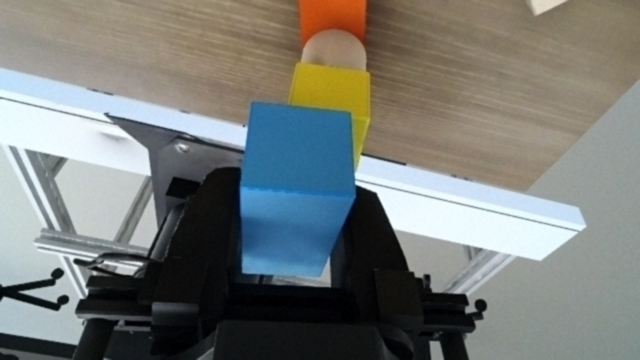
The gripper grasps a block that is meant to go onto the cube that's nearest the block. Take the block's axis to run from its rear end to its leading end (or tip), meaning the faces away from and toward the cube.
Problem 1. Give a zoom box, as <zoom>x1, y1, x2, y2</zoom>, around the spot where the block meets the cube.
<zoom>170, 10, 420, 260</zoom>
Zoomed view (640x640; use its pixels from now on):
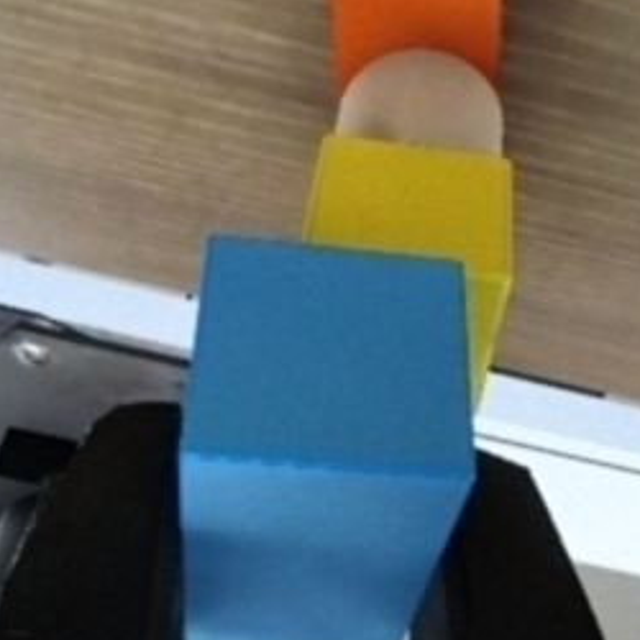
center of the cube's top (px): (394, 341)
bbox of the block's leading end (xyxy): [204, 231, 468, 511]
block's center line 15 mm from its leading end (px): (310, 491)
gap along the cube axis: 11 mm
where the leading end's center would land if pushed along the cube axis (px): (324, 343)
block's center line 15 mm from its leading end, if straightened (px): (300, 481)
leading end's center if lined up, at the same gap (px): (388, 397)

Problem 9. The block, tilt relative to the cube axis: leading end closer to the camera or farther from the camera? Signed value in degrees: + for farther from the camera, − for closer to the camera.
-7.6

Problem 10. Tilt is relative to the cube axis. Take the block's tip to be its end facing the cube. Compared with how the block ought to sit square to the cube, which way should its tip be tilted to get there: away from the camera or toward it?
Away from the camera

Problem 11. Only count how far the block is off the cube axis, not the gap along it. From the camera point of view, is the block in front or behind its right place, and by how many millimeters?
Behind, 2 mm

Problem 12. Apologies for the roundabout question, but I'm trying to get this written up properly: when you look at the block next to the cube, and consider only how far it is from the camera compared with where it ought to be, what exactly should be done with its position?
Move it closer to the camera

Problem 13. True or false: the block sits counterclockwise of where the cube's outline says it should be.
False.

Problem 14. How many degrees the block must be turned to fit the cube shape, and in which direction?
3.7° counterclockwise

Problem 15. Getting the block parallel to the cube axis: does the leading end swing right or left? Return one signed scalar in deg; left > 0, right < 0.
-5.7

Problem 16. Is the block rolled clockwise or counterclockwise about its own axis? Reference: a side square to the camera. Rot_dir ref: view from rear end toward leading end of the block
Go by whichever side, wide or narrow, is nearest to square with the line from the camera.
clockwise
